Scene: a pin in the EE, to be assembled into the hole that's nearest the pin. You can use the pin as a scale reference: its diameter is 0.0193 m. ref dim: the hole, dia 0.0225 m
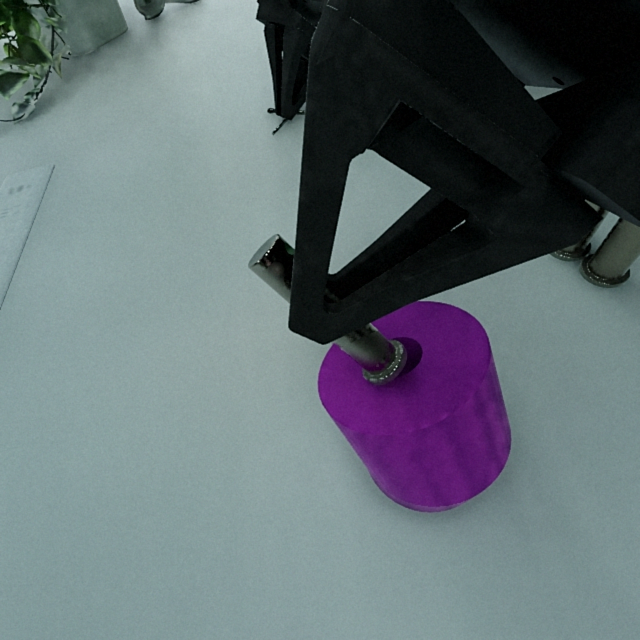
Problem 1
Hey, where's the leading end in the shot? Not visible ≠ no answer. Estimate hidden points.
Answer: (386, 364)
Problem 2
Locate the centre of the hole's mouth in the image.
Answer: (395, 356)
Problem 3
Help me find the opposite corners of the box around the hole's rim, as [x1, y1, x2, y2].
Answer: [369, 337, 422, 378]
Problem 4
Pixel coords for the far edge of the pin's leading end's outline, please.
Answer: (380, 350)
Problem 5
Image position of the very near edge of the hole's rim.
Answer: (404, 374)
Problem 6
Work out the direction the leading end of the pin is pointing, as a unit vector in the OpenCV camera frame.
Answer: [0.68, 0.60, 0.42]
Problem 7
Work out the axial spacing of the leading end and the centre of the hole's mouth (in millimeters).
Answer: 4.8 mm
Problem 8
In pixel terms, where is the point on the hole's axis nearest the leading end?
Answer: (391, 348)
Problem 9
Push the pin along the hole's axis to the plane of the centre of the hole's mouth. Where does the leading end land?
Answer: (390, 372)
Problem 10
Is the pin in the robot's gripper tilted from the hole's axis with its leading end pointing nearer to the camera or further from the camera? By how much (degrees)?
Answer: nearer, 4°
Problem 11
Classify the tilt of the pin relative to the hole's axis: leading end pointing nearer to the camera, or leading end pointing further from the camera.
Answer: nearer
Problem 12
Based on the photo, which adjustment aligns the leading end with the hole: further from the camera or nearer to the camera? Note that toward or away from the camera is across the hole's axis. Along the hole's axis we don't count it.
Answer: further
